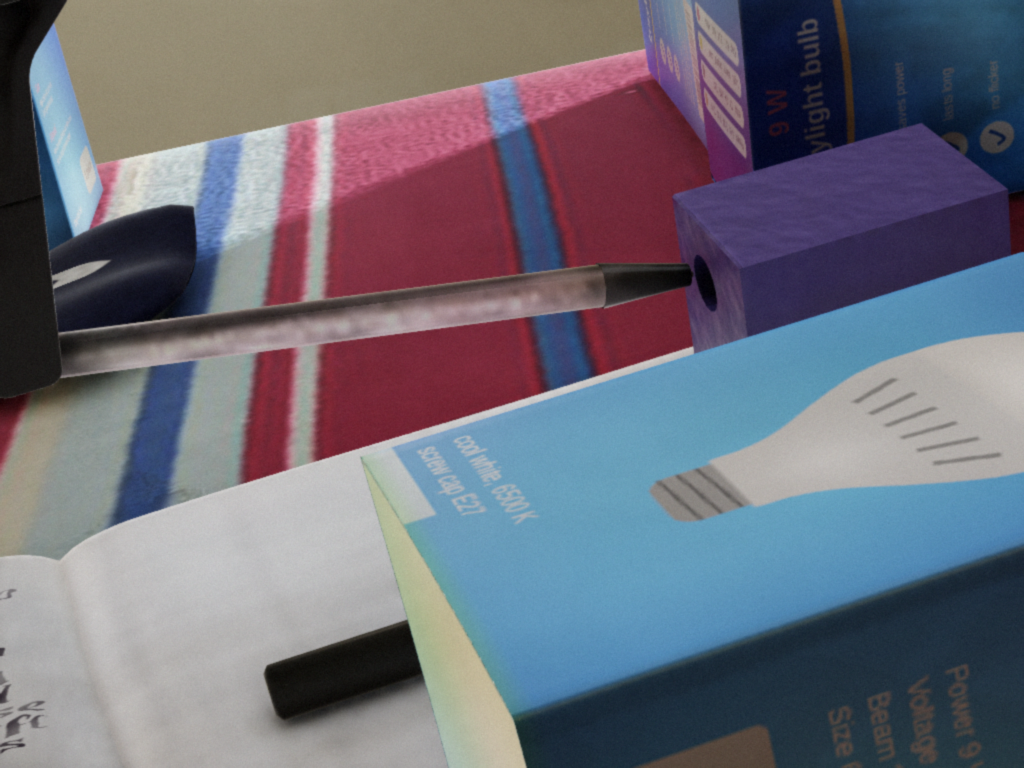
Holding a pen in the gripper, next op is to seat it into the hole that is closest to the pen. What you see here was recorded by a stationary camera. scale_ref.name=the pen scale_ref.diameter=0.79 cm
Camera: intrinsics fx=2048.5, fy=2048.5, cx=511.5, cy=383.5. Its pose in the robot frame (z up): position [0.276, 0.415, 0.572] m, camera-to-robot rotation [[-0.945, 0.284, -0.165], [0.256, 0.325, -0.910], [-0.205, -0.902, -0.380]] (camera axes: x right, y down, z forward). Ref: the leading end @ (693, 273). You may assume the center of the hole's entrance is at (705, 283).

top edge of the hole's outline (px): (696, 254)
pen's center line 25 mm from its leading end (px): (555, 291)
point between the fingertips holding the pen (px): (22, 376)
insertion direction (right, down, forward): [0.94, -0.28, 0.16]
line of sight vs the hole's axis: 74.6 deg
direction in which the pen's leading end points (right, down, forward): [0.97, -0.13, 0.21]
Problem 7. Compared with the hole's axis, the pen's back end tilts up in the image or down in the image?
up
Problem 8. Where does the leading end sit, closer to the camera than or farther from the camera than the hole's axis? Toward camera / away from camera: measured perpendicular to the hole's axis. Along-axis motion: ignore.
closer
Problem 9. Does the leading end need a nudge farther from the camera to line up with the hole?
yes
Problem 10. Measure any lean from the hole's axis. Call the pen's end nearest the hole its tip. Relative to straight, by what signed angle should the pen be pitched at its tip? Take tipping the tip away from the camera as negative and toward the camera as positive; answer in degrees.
+2.7°
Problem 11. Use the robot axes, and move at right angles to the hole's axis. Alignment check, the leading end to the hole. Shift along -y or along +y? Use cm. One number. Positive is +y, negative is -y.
-0.20
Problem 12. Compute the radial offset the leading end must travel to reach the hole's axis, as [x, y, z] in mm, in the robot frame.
[0.0, -2.0, -3.2]
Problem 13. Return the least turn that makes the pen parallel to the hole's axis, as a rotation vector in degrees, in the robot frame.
[0, 9, 1]
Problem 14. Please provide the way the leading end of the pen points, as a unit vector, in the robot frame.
[-0.99, 0.01, -0.16]
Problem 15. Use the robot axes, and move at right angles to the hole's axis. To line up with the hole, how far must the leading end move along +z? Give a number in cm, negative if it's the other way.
-0.32
